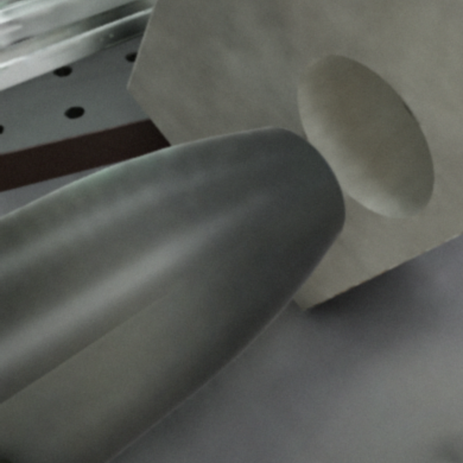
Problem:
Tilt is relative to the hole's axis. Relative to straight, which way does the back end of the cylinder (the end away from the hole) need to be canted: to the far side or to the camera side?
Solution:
Far side
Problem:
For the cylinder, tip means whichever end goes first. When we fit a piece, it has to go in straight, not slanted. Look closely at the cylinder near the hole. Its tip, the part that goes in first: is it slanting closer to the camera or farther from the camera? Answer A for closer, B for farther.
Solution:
B
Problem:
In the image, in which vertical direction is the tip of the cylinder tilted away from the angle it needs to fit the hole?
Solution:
Down
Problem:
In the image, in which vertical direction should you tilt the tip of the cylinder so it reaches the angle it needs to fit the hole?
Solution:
Up
